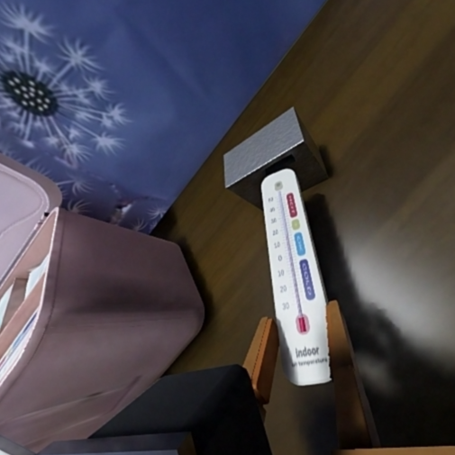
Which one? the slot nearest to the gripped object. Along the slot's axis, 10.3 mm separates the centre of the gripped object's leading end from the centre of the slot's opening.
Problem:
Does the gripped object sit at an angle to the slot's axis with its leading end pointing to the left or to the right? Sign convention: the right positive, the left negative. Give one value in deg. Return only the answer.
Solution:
1
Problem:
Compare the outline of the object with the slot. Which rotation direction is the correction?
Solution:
Counterclockwise
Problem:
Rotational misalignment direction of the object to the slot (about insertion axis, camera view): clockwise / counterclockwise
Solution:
clockwise
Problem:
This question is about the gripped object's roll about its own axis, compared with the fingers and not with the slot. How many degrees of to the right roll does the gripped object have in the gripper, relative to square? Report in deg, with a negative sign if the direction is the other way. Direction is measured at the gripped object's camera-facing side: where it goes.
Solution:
2
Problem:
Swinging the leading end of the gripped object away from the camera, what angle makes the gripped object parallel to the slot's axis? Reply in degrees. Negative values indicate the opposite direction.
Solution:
-4
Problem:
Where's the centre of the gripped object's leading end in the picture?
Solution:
(278, 175)
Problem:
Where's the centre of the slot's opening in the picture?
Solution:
(278, 166)
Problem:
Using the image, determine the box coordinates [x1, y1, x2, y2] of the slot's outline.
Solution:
[261, 154, 295, 176]
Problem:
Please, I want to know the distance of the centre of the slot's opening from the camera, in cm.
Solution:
18.4 cm
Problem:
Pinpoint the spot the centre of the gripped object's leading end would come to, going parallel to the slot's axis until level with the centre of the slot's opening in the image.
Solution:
(276, 166)
